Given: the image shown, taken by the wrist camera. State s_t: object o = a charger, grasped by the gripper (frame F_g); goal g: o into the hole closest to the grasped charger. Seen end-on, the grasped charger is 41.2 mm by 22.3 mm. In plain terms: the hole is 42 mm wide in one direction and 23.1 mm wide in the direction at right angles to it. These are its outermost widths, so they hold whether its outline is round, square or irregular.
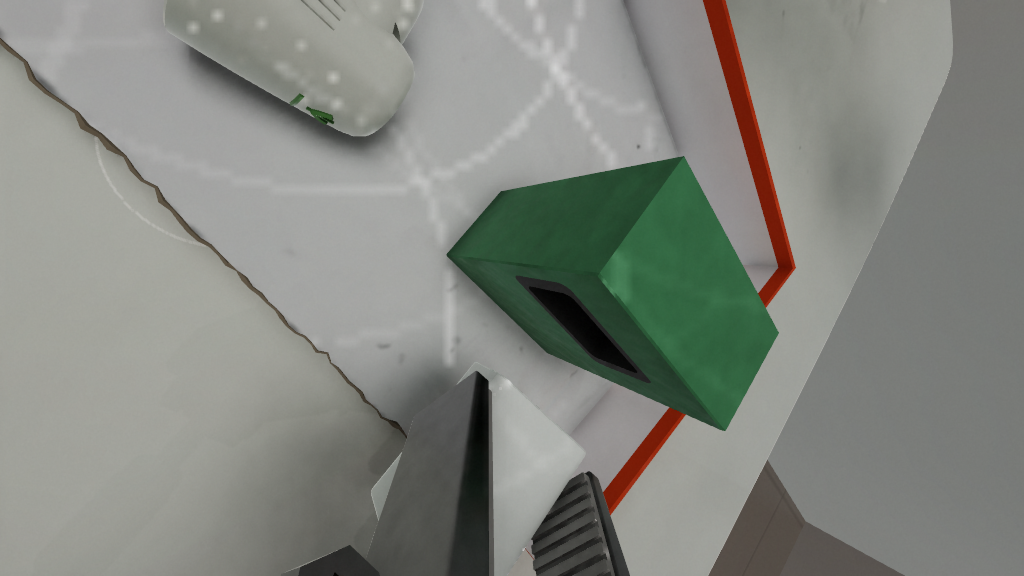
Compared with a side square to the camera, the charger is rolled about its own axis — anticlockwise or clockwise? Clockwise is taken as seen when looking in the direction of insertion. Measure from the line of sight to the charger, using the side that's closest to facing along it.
clockwise

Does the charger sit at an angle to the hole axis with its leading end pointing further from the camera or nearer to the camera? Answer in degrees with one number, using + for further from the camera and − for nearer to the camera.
+3

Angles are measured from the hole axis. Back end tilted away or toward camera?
toward

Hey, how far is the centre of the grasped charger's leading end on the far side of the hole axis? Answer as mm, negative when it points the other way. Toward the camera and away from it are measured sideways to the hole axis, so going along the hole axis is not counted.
+2

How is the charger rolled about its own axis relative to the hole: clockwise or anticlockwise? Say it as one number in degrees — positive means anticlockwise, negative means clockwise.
+6

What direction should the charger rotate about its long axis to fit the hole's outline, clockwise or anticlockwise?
clockwise
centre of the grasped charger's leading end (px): [531, 405]
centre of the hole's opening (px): [582, 330]
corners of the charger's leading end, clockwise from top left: [473, 358], [503, 374], [591, 454], [551, 429]
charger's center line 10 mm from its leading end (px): [511, 432]
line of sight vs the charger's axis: 85°
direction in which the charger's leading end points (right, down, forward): [0.61, -0.74, 0.29]
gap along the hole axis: 30 mm
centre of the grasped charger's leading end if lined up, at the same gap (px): [530, 404]
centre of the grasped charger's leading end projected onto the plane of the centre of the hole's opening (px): [582, 331]
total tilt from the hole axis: 3°
